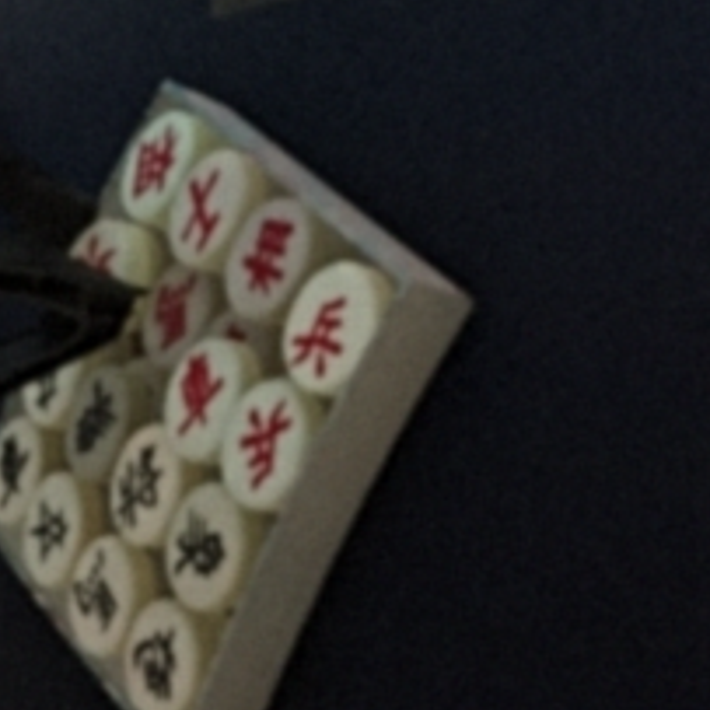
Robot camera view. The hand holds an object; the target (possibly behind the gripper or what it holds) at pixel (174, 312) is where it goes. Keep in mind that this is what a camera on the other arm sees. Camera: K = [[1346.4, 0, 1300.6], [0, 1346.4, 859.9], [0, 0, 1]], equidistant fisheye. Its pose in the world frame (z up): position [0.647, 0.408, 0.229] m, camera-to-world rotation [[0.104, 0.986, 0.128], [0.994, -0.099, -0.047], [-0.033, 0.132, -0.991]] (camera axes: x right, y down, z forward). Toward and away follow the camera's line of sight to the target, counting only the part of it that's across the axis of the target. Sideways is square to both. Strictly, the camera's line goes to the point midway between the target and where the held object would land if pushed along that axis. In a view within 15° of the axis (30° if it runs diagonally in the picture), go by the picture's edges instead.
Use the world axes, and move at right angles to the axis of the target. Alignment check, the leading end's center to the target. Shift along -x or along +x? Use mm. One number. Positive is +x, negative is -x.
1.4
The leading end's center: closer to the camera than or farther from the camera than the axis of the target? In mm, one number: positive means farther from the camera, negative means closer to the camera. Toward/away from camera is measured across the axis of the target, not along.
-1.4
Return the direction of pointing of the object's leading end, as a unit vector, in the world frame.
[-0.01, -0.01, -1.00]
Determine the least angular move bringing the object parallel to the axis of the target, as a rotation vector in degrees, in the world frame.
[1, -1, 0]
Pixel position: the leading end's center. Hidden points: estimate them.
[116, 286]
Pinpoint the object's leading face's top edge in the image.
[136, 227]
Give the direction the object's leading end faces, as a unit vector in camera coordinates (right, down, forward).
[0.02, -0.14, 0.99]
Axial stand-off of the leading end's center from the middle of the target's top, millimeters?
20.8 mm
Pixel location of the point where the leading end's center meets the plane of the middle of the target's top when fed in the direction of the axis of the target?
[180, 303]
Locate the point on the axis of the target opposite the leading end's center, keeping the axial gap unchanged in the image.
[110, 295]
